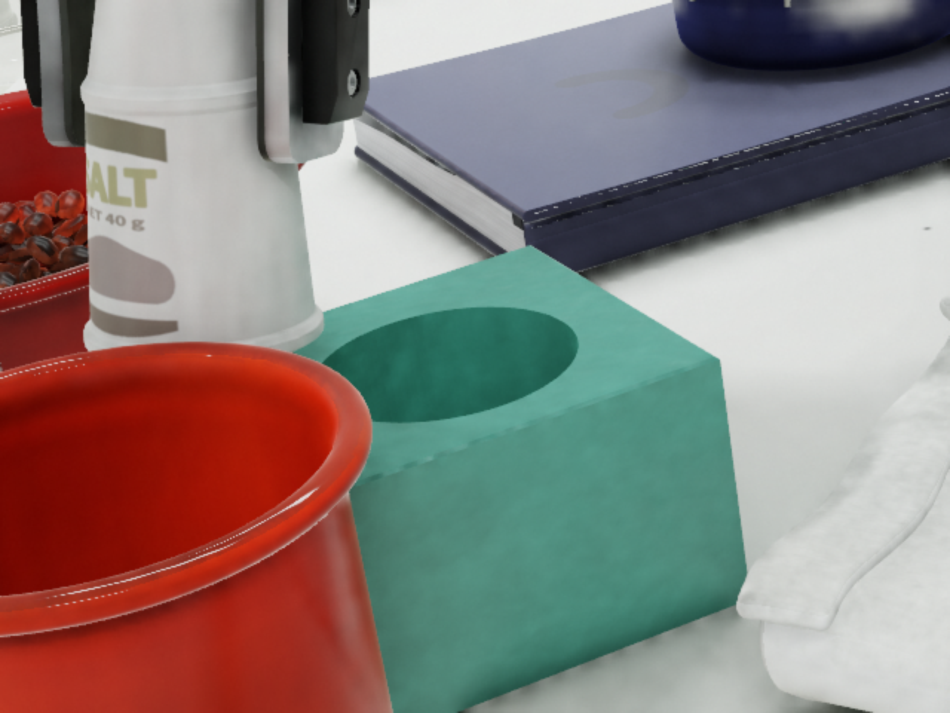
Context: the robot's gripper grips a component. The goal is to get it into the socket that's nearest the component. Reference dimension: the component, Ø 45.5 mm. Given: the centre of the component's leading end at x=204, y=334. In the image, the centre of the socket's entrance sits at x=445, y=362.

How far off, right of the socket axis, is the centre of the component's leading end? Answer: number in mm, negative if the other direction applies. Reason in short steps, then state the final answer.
Bottom at x=204, y=334, socket at x=445, y=362
Gap along the axis ≈ 11.4 mm
Pushed straight in, it lands at x=216, y=388
Its miss has a component of 228.9 px left
Scale that way ≈ 5.23 px/mm
Offset = 228.9 / 5.23 = 43.8 mm
=> -43.8
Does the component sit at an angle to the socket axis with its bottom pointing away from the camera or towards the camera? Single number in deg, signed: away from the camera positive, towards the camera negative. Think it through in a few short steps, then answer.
If it were straight, the component would be seen about 68° from end-on
It's seen about 74° from end-on
Its back end leans 74 - 68 = 6° away from the camera, so its bottom points towards the camera
=> -6
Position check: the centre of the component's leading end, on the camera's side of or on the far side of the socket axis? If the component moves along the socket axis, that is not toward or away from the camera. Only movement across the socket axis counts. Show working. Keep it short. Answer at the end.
Bottom at x=204, y=334, socket at x=445, y=362
Gap along the axis ≈ 11.4 mm
Pushed straight in, it lands at x=216, y=388
Its miss has a component of 18.9 px away from the camera
Scale that way ≈ 2.06 px/mm
Offset = 18.9 / 2.06 = 9.2 mm
=> Far side
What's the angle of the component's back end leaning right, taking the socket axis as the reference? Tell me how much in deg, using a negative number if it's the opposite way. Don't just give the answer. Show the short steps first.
Bottom at x=204, y=334
50 mm back along its center line: x=185, y=75
If it were straight, that would be at x=149, y=85
The difference has a component of 35.9 px right
At about 5.48 px/mm, that's 35.9 / 5.48 = 6.6 mm
Its back end leans asin(6.6 / 50) = 8° that way, so its bottom points left
=> 8
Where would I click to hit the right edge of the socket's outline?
x=576, y=335
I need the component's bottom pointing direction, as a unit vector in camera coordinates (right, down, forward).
[0.04, 0.96, 0.29]
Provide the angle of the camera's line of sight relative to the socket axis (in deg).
67 degrees
